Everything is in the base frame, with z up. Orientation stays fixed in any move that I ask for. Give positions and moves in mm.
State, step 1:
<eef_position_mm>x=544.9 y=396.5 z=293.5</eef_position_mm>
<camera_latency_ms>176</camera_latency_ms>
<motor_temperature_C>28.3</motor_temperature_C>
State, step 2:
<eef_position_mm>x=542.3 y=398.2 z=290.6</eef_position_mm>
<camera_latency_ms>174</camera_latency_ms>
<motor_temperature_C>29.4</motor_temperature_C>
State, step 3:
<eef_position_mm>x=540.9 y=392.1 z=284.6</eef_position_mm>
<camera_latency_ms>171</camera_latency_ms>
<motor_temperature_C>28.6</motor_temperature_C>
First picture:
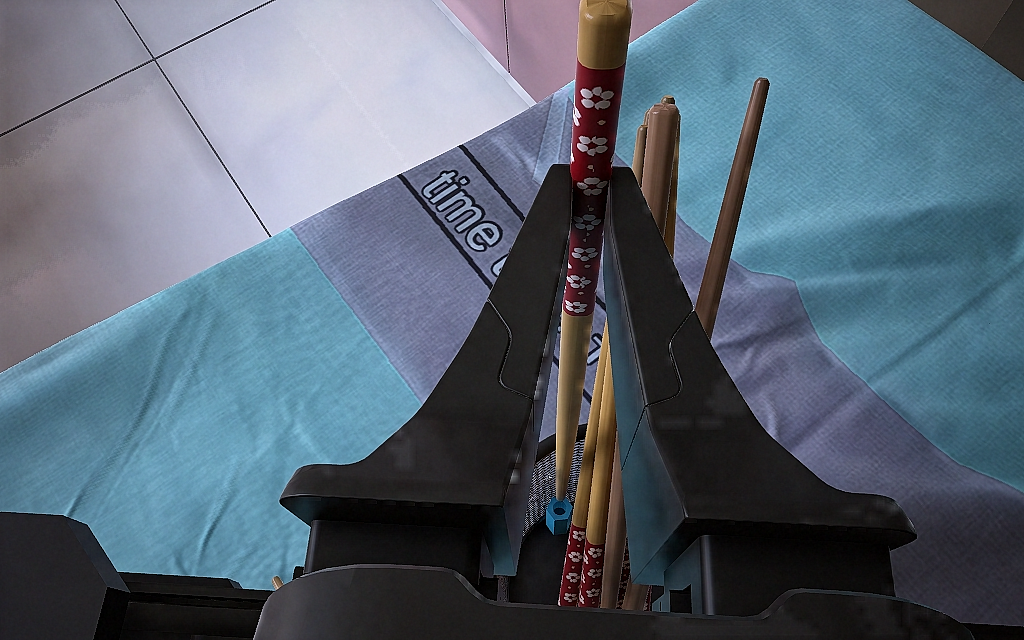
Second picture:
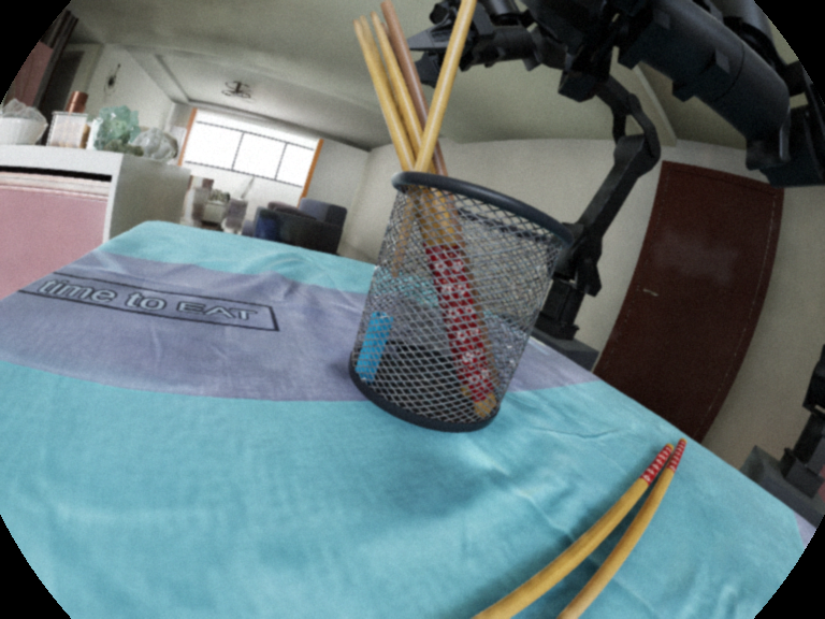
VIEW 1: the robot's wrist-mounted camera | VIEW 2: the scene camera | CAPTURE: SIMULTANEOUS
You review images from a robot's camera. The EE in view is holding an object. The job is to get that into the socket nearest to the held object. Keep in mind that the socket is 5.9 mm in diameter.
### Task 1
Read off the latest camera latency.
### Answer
171 ms
